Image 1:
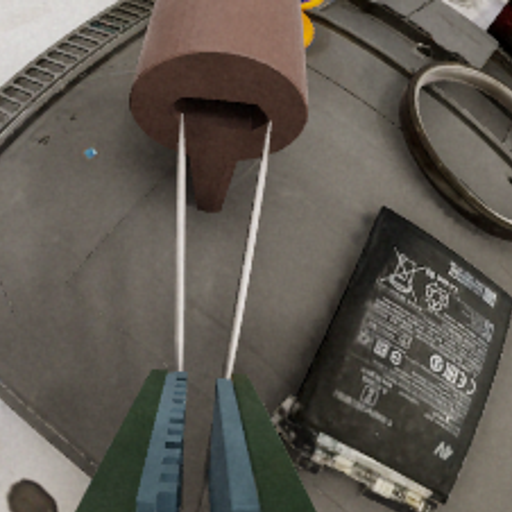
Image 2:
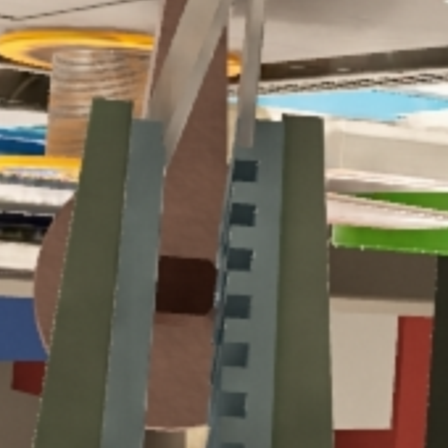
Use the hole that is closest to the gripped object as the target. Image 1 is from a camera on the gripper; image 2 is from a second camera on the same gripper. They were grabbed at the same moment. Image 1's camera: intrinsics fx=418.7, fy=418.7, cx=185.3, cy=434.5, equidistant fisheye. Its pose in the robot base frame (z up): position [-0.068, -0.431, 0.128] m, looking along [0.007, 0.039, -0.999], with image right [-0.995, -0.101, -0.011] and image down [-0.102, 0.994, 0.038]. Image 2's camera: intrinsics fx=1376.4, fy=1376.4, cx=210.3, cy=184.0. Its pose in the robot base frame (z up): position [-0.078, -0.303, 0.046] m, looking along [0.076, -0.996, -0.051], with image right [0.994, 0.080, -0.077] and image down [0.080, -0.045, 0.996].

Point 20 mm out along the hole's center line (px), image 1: (210, 183)
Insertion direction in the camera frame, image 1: [0.10, -0.99, -0.04]
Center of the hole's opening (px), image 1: (217, 113)
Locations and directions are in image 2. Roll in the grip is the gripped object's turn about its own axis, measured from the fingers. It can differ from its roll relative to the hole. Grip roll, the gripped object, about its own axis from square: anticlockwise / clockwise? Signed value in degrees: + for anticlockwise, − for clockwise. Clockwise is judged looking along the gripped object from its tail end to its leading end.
1
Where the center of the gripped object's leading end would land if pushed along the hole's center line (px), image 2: (158, 309)
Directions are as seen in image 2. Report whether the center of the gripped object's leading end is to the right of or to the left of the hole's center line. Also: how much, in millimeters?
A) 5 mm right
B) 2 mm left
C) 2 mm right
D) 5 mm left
B
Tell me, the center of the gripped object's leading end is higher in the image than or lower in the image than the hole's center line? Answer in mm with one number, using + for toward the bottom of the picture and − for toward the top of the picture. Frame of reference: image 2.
3
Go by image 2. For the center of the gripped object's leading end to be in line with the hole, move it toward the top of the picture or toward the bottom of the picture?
Up
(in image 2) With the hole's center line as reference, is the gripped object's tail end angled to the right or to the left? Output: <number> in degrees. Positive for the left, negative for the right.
-1
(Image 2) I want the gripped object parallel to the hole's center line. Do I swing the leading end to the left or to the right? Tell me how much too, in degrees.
Right, 1°
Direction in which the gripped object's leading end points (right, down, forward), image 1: [0.09, -0.95, -0.31]
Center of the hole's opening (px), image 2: (173, 291)
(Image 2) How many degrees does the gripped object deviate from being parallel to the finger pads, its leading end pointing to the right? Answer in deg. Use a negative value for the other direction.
-2
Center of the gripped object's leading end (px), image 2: (159, 310)
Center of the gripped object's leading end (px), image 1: (226, 116)
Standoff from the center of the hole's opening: 3 mm
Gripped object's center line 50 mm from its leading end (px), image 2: (186, 204)
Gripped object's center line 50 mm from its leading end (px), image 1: (205, 339)
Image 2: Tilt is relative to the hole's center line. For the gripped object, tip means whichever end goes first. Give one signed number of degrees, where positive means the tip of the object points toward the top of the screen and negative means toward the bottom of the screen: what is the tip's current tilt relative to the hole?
-16
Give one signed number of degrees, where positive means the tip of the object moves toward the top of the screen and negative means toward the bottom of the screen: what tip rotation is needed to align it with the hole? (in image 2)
16
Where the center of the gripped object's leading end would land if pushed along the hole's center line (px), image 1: (227, 107)
